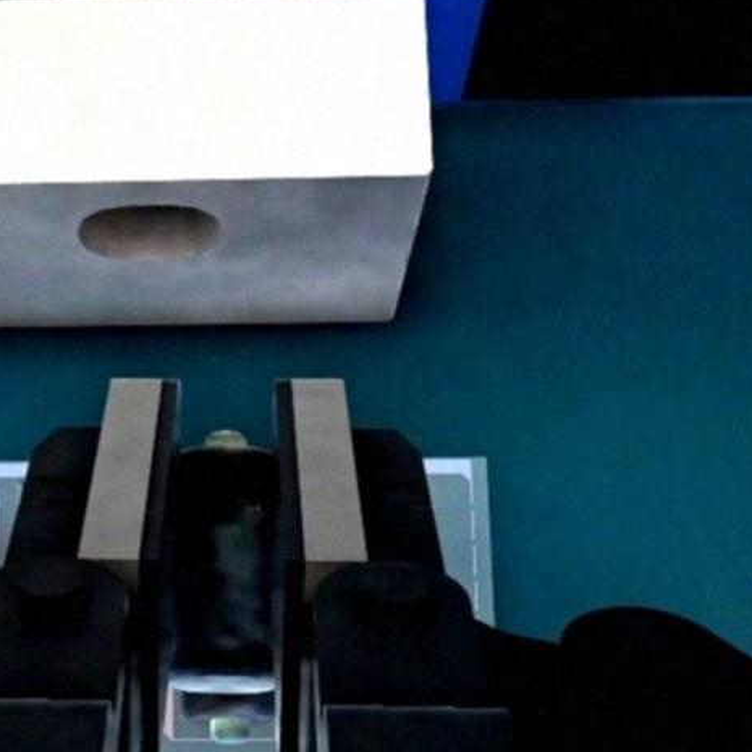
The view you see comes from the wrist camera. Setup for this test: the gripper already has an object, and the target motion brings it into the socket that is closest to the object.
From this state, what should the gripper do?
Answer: Move the object 8.0 mm to the left and 4.2 mm further from the camera. Then slide it straight in.
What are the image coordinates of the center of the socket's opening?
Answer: (149, 233)
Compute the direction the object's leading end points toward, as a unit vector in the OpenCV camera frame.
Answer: [0.03, -0.96, 0.28]
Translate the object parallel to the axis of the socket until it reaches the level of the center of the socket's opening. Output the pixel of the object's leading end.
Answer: (222, 215)
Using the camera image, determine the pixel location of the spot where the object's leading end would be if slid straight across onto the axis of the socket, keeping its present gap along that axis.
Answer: (150, 449)
